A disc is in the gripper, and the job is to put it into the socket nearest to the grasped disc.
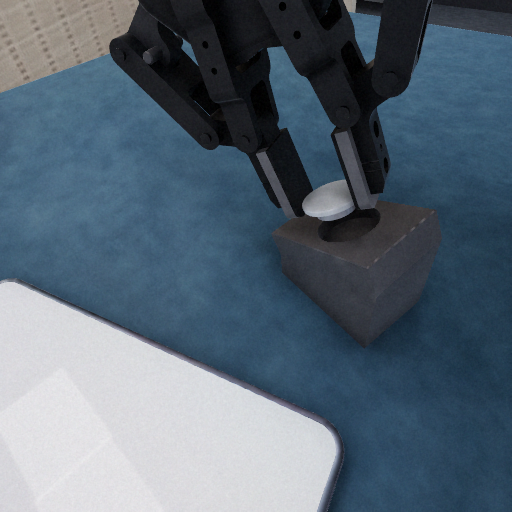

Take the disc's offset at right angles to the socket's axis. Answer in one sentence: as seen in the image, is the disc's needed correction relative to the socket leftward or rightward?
Its needed correction is rightward.
